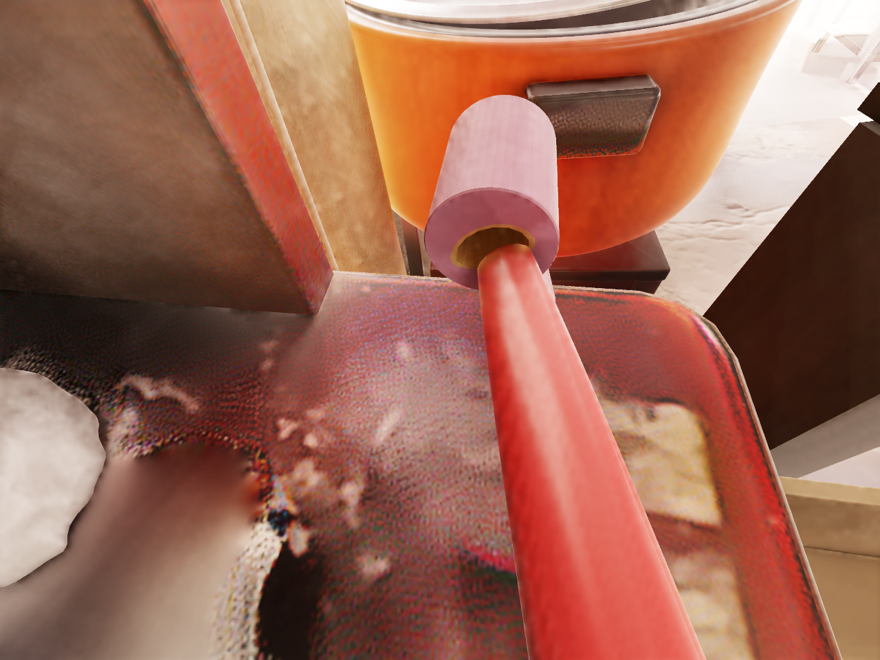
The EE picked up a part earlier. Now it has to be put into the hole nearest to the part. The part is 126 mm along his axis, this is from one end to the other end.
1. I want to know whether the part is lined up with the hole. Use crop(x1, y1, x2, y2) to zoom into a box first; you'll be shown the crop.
crop(380, 110, 720, 450)
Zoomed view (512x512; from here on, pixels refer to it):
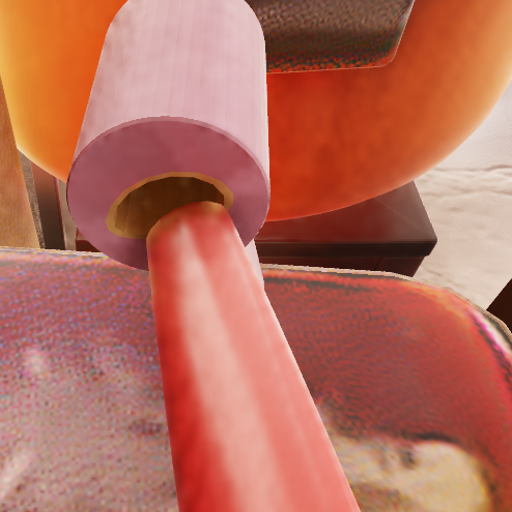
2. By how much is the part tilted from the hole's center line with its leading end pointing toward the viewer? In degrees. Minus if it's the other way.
-16
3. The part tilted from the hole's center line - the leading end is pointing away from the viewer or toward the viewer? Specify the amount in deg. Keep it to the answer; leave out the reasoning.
16 degrees away
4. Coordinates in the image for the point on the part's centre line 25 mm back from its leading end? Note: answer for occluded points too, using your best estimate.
(207, 312)
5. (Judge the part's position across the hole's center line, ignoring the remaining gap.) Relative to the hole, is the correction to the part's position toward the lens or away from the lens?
Toward the lens
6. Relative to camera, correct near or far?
Near
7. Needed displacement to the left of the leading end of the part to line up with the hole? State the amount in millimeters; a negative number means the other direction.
3.5
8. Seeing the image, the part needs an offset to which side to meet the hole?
The left
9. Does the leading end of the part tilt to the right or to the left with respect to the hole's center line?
left
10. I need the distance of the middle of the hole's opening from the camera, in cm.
10.0 cm
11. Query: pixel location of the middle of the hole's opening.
(164, 207)
